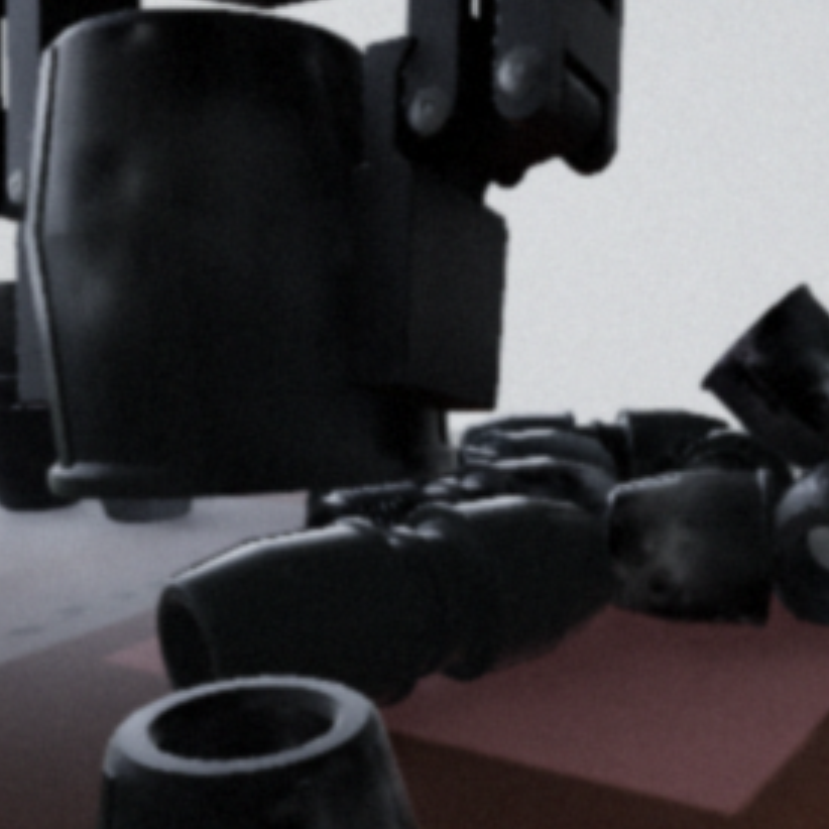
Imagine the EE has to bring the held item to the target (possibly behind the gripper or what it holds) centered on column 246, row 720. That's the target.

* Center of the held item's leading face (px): (263, 478)
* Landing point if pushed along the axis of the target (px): (289, 719)
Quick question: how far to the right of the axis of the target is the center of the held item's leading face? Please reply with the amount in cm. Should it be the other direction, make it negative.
0.5
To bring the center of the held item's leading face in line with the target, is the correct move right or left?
Left
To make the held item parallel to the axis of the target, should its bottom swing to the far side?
Yes
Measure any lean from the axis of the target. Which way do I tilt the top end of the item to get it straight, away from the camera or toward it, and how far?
Toward the camera, 6.0 degrees
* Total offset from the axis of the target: 0.6 cm
